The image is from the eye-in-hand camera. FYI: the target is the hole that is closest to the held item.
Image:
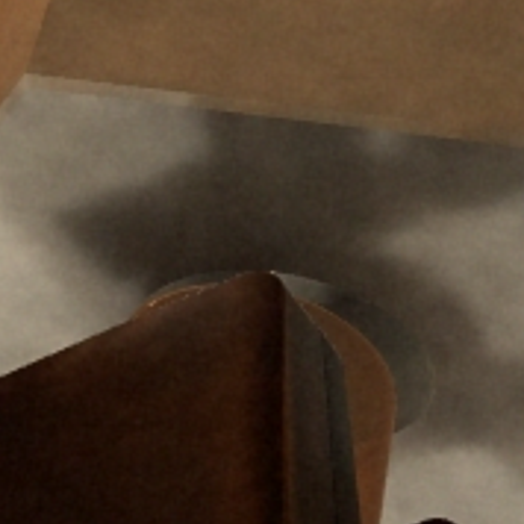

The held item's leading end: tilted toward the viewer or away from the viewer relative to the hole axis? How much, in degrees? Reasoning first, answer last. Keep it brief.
Leading end at (256, 372)
10 mm back along its center line: (226, 502)
If it were straight, that would be at (227, 512)
The difference has a component of 8.4 px toward the viewer
At about 8.15 px/mm, that's 8.4 / 8.15 = 1.0 mm
Its back end leans asin(1.0 / 10) = 6° that way, so its leading end points away from the viewer
Final answer: 6° away
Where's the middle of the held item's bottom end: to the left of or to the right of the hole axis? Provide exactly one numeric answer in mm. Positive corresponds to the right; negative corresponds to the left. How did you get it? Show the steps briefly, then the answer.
Leading end at (256, 372), hole at (282, 361)
Gap along the axis ≈ 2.3 mm
Pushed straight in, it lands at (262, 342)
Its miss has a component of 23.7 px to the left
Scale that way ≈ 15.48 px/mm
Offset = 23.7 / 15.48 = 1.5 mm
Final answer: -1.5
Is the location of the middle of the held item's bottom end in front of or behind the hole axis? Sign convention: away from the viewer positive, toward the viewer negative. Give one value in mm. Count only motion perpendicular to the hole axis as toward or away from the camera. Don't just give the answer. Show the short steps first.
Leading end at (256, 372), hole at (282, 361)
Gap along the axis ≈ 2.3 mm
Pushed straight in, it lands at (262, 342)
Its miss has a component of 14.6 px toward the viewer
Scale that way ≈ 8.45 px/mm
Offset = 14.6 / 8.45 = 1.7 mm
Final answer: -1.7
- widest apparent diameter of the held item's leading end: 287 px
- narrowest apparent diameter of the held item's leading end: 175 px
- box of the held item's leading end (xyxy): [115, 276, 397, 461]
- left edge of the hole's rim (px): (130, 329)
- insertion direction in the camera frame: [0.17, -0.71, 0.68]
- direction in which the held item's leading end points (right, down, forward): [0.18, -0.63, 0.75]
